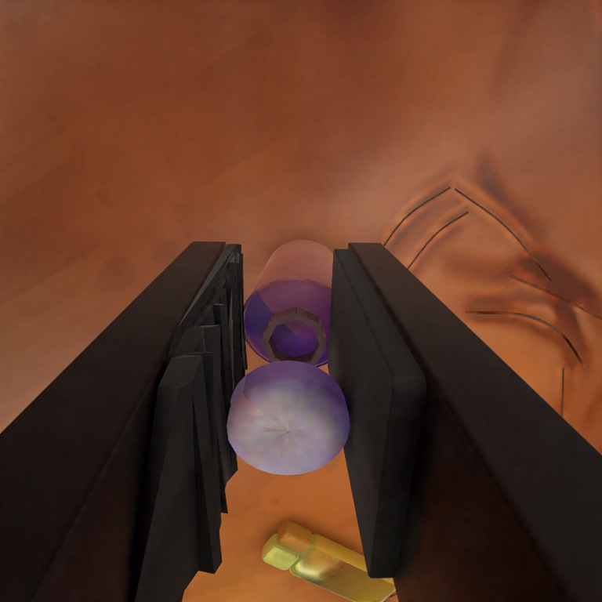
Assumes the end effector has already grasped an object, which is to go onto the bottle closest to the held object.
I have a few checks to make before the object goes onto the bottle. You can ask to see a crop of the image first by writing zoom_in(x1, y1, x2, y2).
zoom_in(140, 260, 390, 510)
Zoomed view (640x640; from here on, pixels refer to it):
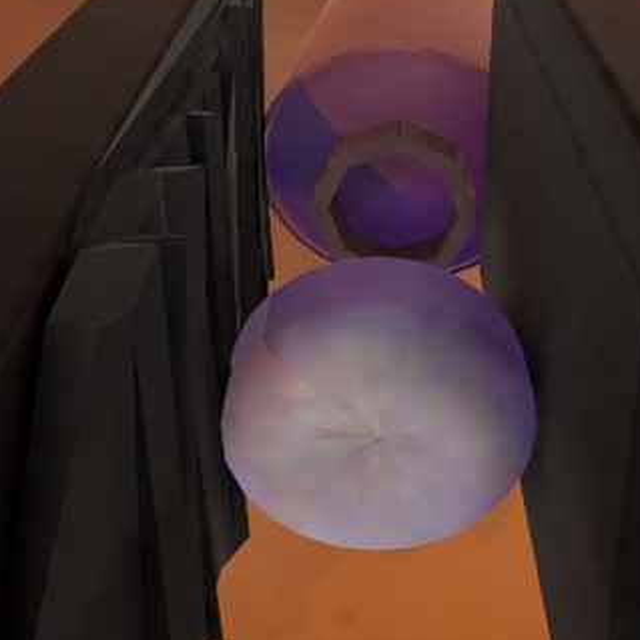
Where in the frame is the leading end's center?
[378, 367]
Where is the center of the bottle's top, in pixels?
[393, 212]
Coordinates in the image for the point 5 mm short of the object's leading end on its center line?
[379, 414]
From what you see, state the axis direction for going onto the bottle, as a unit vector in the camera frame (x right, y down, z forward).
[0.05, -0.35, 0.94]
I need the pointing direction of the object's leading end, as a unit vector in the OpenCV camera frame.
[-0.04, -0.28, 0.96]
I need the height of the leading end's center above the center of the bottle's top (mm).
21 mm
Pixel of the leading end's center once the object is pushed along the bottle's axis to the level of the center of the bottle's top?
[399, 215]
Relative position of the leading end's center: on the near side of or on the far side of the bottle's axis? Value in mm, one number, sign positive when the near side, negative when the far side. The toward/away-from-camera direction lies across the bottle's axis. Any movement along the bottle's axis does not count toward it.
0
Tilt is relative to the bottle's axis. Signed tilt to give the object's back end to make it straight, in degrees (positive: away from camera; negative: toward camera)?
+4°
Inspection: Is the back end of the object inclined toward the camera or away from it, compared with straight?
The back end is inclined 4° toward the camera.
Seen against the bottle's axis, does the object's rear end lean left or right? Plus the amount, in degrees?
right, 5°
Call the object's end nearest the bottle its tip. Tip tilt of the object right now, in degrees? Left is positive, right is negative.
+5°
